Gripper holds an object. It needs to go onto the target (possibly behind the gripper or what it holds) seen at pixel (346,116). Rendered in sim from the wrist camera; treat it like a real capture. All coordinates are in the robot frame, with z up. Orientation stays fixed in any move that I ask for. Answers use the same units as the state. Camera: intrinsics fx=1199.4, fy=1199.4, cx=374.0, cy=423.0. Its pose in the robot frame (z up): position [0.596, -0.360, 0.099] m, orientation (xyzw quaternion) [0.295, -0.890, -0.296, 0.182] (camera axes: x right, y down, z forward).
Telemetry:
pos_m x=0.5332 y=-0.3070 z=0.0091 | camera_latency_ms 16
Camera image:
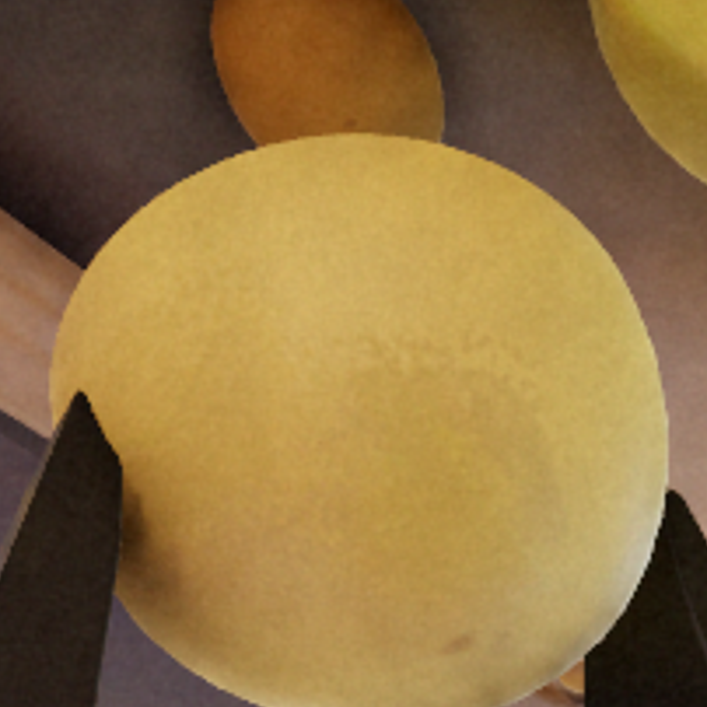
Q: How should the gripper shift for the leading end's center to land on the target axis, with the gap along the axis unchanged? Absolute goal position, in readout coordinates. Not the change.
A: x=0.5361 y=-0.3173 z=0.0091
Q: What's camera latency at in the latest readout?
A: 16 ms
